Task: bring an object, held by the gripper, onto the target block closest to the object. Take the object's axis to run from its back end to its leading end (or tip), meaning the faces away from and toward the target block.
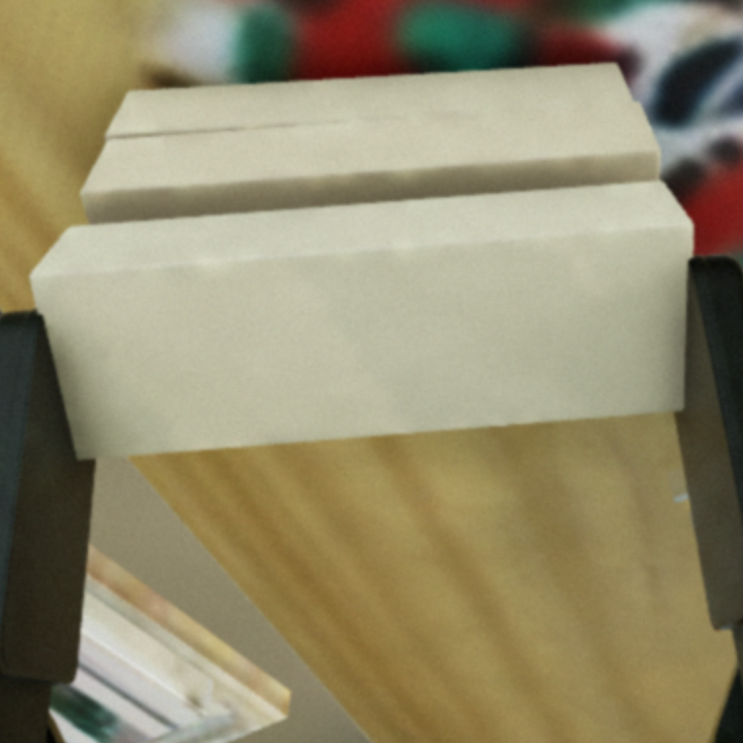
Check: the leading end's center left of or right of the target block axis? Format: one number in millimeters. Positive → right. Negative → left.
-0.1
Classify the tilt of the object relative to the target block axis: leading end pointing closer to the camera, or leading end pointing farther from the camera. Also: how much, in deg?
12° farther
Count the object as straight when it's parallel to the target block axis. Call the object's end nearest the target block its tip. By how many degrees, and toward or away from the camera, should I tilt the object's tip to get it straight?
12 degrees, toward the camera.
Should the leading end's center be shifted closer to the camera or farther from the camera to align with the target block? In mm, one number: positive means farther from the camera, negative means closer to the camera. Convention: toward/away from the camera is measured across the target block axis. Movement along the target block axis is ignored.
-2.4
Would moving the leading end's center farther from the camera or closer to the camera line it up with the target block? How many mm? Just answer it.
2.4 mm closer
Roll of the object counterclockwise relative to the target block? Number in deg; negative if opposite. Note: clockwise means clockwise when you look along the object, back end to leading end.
0
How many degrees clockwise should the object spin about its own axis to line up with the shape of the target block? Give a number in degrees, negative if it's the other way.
0
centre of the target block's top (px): (379, 246)
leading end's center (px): (376, 291)
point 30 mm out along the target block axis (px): (371, 410)
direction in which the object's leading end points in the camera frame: [-0.04, -0.32, 0.95]
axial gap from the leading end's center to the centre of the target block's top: 6.5 mm
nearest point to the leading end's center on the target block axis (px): (377, 276)
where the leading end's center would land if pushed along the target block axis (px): (377, 261)
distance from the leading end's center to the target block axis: 2.4 mm
